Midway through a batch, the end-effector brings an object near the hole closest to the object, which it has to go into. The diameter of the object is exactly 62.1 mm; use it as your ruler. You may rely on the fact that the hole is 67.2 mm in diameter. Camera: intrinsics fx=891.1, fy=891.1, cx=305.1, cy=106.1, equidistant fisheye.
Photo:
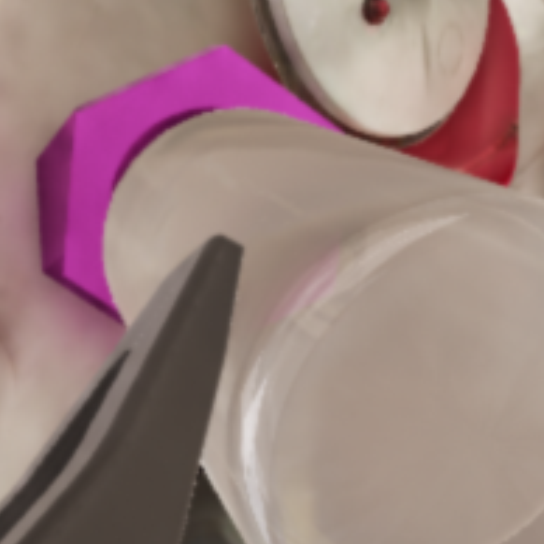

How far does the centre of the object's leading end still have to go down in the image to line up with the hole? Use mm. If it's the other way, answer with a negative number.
8.5
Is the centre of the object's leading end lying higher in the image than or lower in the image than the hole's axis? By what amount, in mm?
higher, 8.5 mm
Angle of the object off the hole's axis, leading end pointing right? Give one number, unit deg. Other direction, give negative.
0
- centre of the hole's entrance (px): x=209, y=207
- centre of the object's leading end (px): x=241, y=246
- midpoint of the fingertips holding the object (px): x=397, y=353
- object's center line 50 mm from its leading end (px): x=295, y=305
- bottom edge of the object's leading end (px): x=243, y=375
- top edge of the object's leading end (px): x=240, y=107
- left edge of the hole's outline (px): x=109, y=210
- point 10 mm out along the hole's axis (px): x=213, y=212
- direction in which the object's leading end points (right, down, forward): [-0.25, -0.05, 0.97]
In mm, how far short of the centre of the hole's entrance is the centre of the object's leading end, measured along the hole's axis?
Unclear from nearly end-on: about 95 to 127 mm. A side view would help.
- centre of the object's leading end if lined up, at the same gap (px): x=272, y=280
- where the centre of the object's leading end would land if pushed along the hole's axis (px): x=188, y=182
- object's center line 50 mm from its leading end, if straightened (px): x=293, y=306
